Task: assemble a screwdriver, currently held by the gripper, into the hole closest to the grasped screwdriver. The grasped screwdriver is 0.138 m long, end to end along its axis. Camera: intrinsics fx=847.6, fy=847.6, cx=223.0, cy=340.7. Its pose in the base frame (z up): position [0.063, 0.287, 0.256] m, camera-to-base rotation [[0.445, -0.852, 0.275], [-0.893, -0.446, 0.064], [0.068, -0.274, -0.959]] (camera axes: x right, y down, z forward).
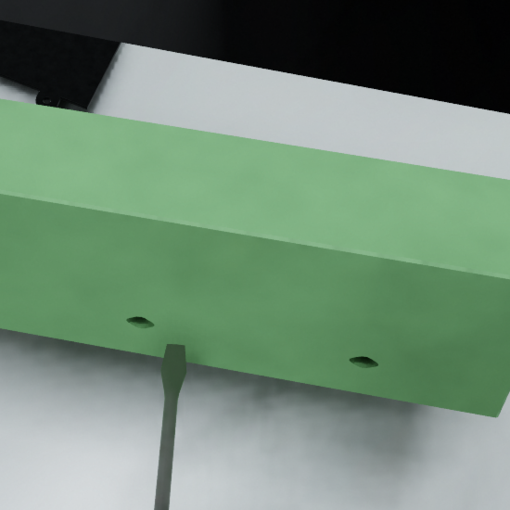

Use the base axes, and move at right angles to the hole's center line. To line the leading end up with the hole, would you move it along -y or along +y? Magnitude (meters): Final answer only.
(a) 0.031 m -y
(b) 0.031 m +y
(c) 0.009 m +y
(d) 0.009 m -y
c
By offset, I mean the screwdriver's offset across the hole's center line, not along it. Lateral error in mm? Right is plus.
9 mm
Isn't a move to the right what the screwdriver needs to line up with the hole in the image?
No
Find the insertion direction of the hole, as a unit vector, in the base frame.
[0.85, 0.19, -0.49]
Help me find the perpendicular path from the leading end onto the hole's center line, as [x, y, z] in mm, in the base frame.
[-3.8, 9.0, -3.1]
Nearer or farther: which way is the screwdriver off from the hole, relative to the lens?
Nearer
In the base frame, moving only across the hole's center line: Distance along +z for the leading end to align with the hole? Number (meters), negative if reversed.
-0.003
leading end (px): (175, 344)
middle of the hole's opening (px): (140, 322)
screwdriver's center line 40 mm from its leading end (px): (162, 497)
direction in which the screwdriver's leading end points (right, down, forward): [0.02, -0.71, 0.71]
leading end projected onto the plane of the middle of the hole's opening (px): (183, 322)
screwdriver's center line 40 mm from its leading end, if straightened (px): (129, 490)
